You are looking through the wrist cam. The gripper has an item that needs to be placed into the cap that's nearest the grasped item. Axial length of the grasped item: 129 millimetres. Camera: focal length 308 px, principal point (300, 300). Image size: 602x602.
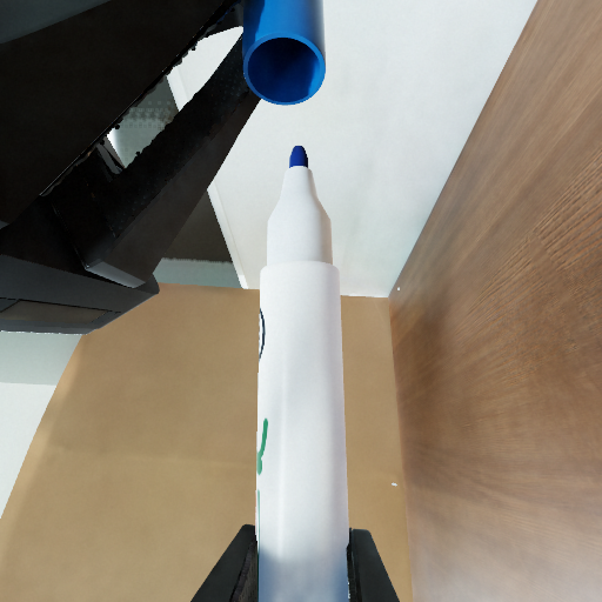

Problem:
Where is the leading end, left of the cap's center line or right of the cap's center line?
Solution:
right

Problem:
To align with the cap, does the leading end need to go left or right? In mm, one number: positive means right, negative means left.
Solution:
-2.6

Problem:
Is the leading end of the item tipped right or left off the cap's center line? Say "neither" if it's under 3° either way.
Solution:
neither

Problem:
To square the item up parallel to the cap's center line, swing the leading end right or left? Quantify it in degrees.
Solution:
0°

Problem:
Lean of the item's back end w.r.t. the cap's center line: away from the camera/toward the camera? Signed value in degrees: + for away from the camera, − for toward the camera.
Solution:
-1

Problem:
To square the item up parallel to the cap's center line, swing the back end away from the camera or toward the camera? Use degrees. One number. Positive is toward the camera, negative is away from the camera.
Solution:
-1

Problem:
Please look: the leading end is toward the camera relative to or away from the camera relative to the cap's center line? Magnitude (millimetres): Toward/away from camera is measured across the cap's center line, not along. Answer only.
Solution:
9.6 mm away

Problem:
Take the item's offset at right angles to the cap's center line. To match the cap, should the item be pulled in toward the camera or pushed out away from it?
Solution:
Pulled in

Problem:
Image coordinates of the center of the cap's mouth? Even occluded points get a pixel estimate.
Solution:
(284, 73)

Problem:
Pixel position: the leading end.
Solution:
(298, 146)

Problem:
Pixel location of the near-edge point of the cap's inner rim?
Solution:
(283, 37)

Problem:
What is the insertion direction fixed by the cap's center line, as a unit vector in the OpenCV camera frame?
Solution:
[-0.02, -0.99, 0.15]

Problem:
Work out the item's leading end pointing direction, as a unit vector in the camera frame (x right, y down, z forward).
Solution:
[-0.01, -0.98, 0.17]

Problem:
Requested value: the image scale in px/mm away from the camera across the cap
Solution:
4.8

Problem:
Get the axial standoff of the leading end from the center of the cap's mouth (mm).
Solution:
8.0

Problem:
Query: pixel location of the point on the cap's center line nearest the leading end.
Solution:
(284, 112)

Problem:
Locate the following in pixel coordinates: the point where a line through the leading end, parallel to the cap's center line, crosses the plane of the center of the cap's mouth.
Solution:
(297, 112)

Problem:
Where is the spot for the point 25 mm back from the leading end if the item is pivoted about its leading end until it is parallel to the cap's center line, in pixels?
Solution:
(300, 260)
